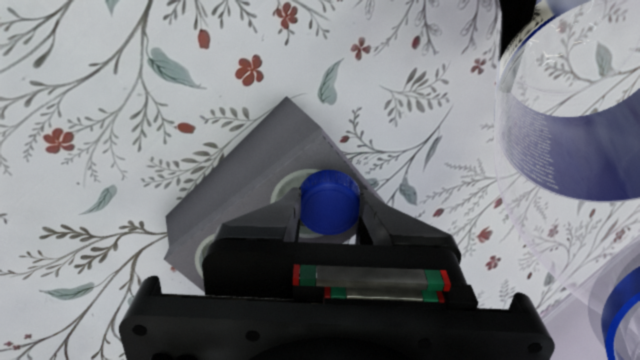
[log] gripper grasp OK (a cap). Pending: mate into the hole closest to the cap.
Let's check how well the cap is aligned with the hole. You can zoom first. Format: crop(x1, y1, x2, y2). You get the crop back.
crop(210, 120, 430, 340)
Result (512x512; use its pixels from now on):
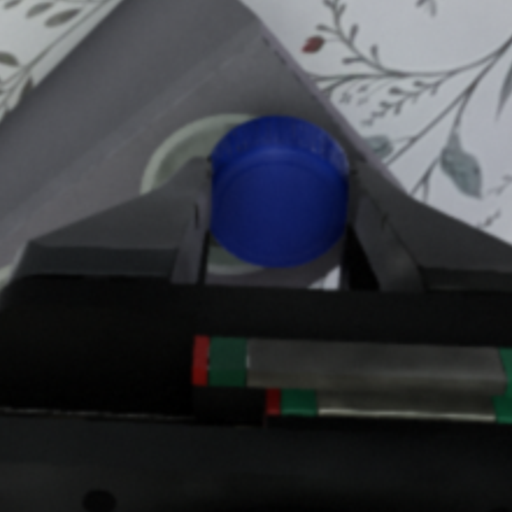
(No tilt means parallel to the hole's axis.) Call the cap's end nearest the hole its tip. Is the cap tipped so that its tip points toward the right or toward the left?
Its tip points toward the right.
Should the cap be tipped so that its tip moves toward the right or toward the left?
Its tip should move toward the left.
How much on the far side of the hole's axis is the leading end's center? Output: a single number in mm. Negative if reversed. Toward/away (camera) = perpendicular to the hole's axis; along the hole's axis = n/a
-5
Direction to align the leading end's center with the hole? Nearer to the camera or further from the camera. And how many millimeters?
5 mm further
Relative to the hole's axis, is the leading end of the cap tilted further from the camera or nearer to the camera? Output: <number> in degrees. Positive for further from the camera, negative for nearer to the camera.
-4
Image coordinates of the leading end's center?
[277, 178]
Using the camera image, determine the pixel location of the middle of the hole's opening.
[232, 197]
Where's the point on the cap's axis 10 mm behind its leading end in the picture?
[277, 205]
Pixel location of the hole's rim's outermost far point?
[241, 265]
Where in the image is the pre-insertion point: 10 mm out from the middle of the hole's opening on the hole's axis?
[234, 221]
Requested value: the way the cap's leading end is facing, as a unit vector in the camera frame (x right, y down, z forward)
[0.02, -0.50, 0.87]
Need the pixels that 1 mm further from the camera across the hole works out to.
4.1
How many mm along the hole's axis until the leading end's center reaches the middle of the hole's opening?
3 mm
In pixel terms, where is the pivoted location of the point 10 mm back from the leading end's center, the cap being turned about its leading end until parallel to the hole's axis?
[281, 202]
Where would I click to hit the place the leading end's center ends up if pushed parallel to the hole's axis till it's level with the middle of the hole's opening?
[276, 172]
